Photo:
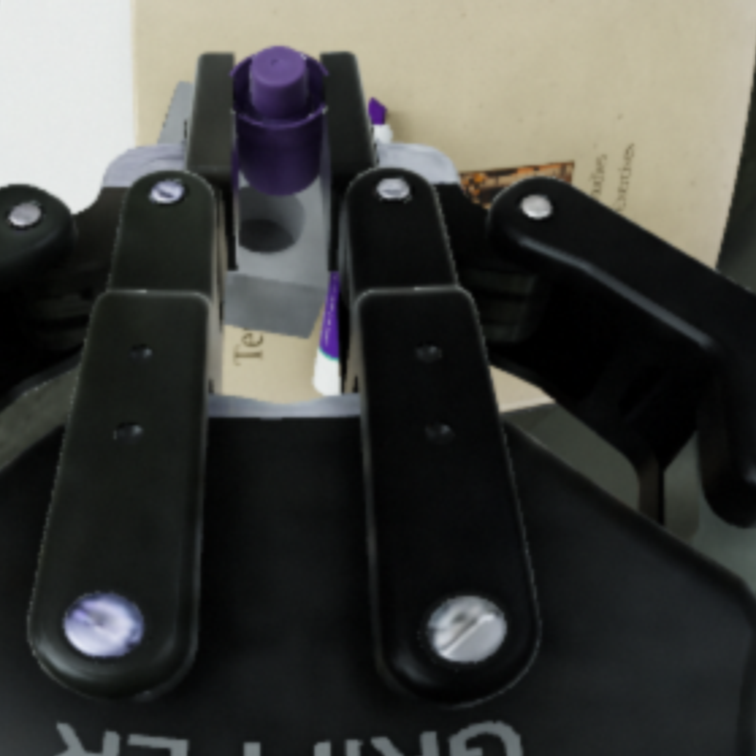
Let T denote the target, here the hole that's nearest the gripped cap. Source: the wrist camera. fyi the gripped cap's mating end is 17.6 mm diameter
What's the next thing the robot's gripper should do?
Swing the gripped cap's rear end 6 degrees right, pivoting on its leading end. Move the gripped cap 1 mm left and 5 mm away from the camera. Then slide it straight in.

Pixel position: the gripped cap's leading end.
x=280, y=162

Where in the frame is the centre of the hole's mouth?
x=264, y=217

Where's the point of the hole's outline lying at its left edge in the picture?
x=222, y=210

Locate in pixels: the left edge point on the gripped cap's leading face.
x=240, y=158

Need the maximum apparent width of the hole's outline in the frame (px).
84

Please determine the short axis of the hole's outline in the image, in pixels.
70

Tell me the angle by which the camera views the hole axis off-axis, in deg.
31

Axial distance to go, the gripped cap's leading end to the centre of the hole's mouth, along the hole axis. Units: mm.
31 mm

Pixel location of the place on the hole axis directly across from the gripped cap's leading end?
x=276, y=140

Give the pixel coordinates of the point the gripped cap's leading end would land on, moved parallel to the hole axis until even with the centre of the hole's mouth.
x=267, y=237

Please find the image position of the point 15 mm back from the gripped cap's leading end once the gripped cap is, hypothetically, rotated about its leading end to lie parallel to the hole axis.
x=289, y=115
